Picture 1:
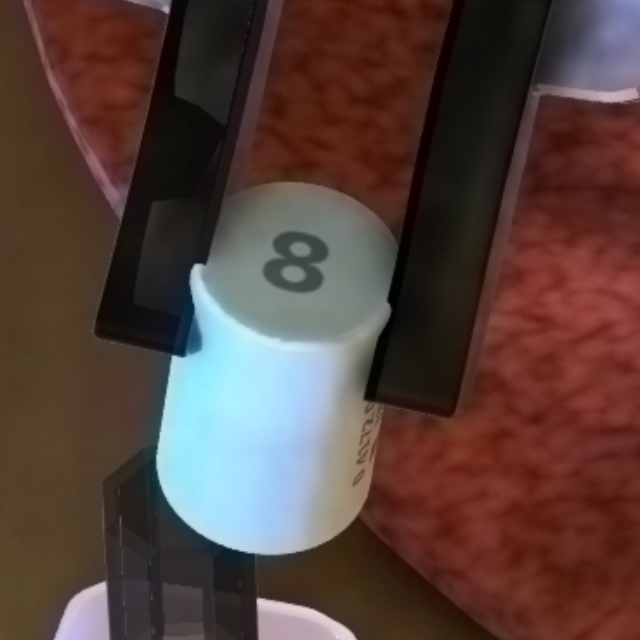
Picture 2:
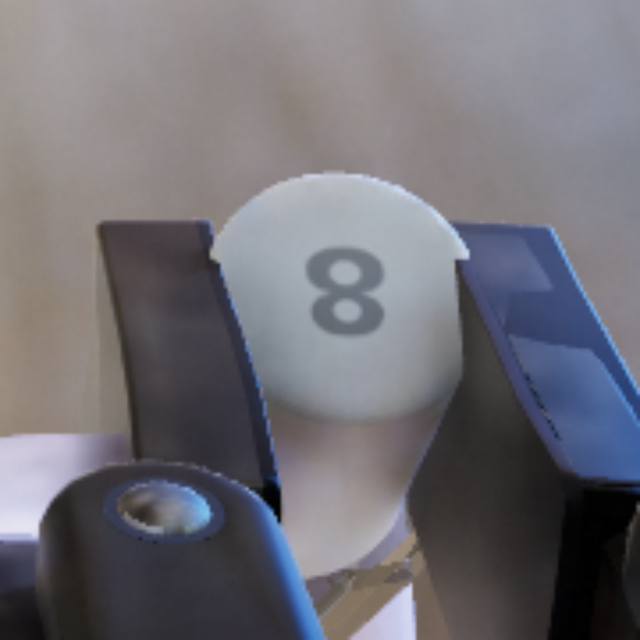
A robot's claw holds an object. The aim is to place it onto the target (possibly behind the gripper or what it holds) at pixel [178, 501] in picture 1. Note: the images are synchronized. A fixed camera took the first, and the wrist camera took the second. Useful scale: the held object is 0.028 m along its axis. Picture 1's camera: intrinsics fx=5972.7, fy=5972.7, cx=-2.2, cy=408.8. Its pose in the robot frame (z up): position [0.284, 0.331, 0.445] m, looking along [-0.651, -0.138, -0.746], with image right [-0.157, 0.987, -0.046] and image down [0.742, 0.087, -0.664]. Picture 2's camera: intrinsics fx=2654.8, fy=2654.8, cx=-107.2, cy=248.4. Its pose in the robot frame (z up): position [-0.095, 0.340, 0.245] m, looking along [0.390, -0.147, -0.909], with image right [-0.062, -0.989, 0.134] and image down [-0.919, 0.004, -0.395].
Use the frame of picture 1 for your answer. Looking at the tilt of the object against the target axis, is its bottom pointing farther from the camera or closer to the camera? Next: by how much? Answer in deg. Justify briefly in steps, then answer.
If it were straight, the object would be seen about 41° from end-on
It's seen about 37° from end-on
Its back end leans 41 - 37 = 4° closer to the camera, so its bottom points farther from the camera
=> 4° farther
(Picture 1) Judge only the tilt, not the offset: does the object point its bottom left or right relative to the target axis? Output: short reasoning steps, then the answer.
Bottom at (263, 468)
20 mm back along its center line: (287, 320)
If it were straight, that would be at (260, 304)
The difference has a component of 27.0 px right
At about 12.5 px/mm, that's 27.0 / 12.5 = 2.2 mm
Its back end leans asin(2.2 / 20) = 6° that way, so its bottom points left
=> Left
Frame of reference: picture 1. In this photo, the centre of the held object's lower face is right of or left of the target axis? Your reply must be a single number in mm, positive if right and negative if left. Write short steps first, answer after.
Bottom at (263, 468), target at (178, 501)
Gap along the axis ≈ 6.5 mm
Pushed straight on, it lands at (264, 519)
Its miss has a component of 85.4 px right
Scale that way ≈ 11.97 px/mm
Offset = 85.4 / 11.97 = 7.1 mm
=> 7.1
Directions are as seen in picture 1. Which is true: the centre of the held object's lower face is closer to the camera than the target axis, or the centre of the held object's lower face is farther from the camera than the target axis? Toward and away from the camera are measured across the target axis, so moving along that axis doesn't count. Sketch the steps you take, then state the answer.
Picture 1: bottom at (263, 468), target at (178, 501)
Picture 2: bottom at (282, 460), target at (358, 501)
Let g be the gap along the axis, d the offset away from picture 1's camera, and s the offset to the right in picture 1
s ≈ 7.1 mm
In picture 1 it looks 2.5 mm out along the axis: 0.65 g + 0.76 d - 0.01 s = 2.5
In picture 2 it looks -1.5 mm out along the axis: 0.42 g - 0.5 d - 0.75 s = -1.5
Solving: g = 6.5 mm, d = -2.2 mm
=> Closer
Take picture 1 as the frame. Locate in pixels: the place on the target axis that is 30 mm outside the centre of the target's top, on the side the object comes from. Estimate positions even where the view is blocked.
(169, 257)
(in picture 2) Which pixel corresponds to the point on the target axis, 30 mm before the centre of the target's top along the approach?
(498, 354)
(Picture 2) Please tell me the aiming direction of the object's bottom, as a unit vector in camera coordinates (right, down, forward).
[-0.01, 0.45, 0.89]
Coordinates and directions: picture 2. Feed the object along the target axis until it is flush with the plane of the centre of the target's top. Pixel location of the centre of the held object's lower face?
(258, 489)
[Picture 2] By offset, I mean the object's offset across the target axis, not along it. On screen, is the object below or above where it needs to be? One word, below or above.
above
